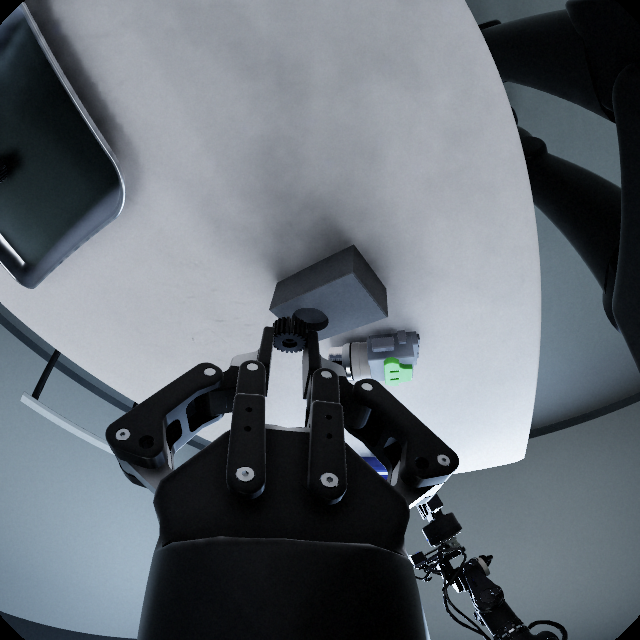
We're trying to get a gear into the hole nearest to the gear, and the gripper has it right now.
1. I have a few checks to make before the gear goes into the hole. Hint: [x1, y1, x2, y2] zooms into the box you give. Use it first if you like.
[230, 290, 340, 400]
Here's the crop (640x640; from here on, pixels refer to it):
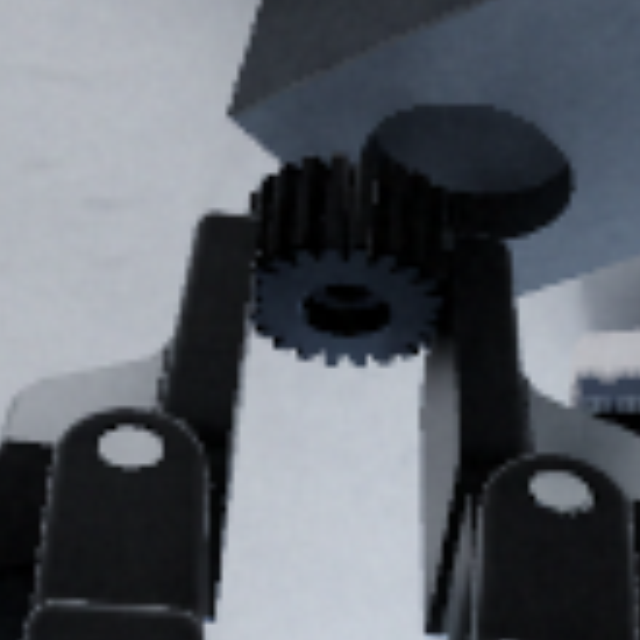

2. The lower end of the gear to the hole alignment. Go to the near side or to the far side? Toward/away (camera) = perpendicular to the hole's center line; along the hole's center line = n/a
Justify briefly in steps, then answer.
Leading end at (352, 216), hole at (466, 175)
Gap along the axis ≈ 10.4 mm
Pushed straight in, it lands at (369, 139)
Its miss has a component of 17.7 px to the near side
Scale that way ≈ 5.95 px/mm
Offset = 17.7 / 5.95 = 3.0 mm
Answer: far side

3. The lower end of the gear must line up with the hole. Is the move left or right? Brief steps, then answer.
Leading end at (352, 216), hole at (466, 175)
Gap along the axis ≈ 10.4 mm
Pushed straight in, it lands at (369, 139)
Its miss has a component of 102.4 px left
Scale that way ≈ 9.35 px/mm
Offset = 102.4 / 9.35 = 11.0 mm
Answer: right
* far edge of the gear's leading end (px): (343, 276)
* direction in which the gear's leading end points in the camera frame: [0.01, -0.78, 0.63]
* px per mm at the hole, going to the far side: 5.9
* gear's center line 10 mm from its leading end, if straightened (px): (336, 294)
